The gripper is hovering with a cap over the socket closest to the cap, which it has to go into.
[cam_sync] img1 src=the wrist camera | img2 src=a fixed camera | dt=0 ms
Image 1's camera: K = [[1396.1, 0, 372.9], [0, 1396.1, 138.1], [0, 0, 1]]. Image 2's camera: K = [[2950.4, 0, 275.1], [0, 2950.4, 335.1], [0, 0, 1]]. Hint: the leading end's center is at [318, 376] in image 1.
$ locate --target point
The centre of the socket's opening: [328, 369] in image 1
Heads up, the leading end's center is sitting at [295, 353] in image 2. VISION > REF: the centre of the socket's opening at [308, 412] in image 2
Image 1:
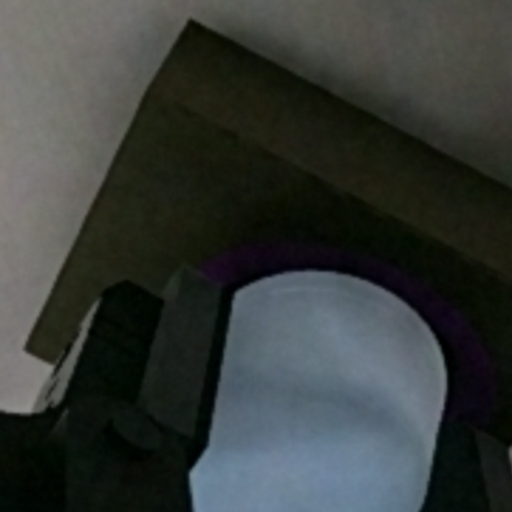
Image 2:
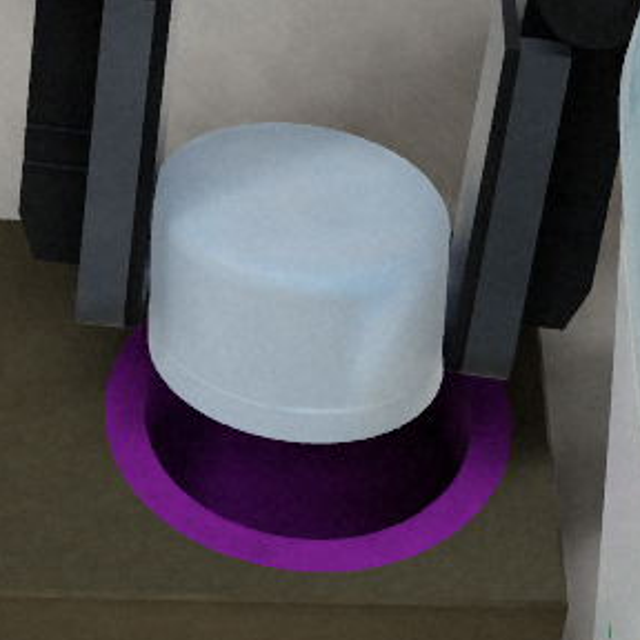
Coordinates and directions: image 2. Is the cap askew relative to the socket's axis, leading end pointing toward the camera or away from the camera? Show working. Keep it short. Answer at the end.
Leading end at [295, 353]
20 mm back along its center line: [318, 198]
If it were straight, that would be at [307, 225]
The difference has a component of 31.6 px away from the camera
At about 6.96 px/mm, that's 31.6 / 6.96 = 4.5 mm
Its tail end leans asin(4.5 / 20) = 13° that way, so its leading end points toward the camera
Answer: Toward

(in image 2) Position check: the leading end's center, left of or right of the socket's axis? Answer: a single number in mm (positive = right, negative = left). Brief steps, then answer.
Leading end at [295, 353], socket at [308, 412]
Gap along the axis ≈ 5.3 mm
Pushed straight in, it lands at [292, 385]
Its miss has a component of 19.0 px left
Scale that way ≈ 9.19 px/mm
Offset = 19.0 / 9.19 = 2.1 mm
Answer: -2.1

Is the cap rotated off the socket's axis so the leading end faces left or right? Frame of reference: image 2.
Left

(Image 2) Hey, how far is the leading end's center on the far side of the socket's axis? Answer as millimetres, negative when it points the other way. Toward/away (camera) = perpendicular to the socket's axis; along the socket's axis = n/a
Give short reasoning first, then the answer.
Image 2: leading end at [295, 353], socket at [308, 412]
Image 1: leading end at [318, 376], socket at [328, 369]
Let g be the gap along the axis, d the offset away from image 2's camera, and s the offset to the right in image 2
s ≈ -2.1 mm
In image 2 it looks 6.2 mm out along the axis: 0.64 g + 0.76 d = 6.2
In image 1 it looks 1.3 mm out along the axis: 0.75 g - 0.63 d + 0.2 s = 1.3
Solving: g = 5.4 mm, d = 3.6 mm
Answer: 3.6
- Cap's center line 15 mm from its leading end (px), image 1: [306, 455]
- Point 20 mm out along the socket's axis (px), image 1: [287, 490]
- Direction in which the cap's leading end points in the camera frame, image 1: [0.06, -0.46, 0.89]
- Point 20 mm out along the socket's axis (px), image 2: [321, 288]
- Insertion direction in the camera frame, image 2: [-0.06, 0.66, 0.75]
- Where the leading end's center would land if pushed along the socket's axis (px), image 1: [328, 347]
